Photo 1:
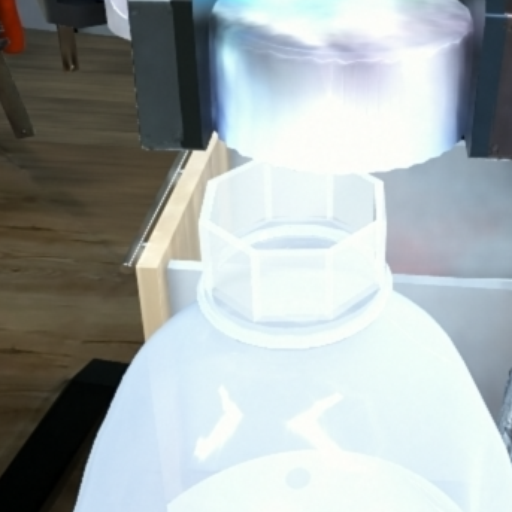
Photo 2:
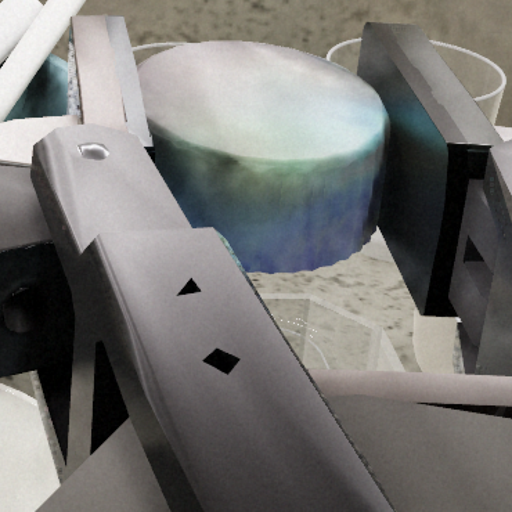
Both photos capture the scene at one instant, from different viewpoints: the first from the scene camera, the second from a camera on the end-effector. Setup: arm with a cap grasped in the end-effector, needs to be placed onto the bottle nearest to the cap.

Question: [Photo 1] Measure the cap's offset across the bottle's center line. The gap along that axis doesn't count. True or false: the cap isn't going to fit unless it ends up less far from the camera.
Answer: False
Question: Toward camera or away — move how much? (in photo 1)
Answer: 7.3 mm away from the camera.
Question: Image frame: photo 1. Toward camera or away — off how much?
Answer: 7.3 mm toward the camera.
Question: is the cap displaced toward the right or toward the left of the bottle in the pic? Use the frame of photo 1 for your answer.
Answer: toward the right
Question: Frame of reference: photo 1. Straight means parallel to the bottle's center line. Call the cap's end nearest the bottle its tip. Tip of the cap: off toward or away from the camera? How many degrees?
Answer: Toward, 4°
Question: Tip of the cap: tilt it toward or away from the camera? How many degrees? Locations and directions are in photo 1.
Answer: Away, 4°
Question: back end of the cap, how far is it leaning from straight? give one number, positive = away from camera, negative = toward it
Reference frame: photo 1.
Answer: +4°
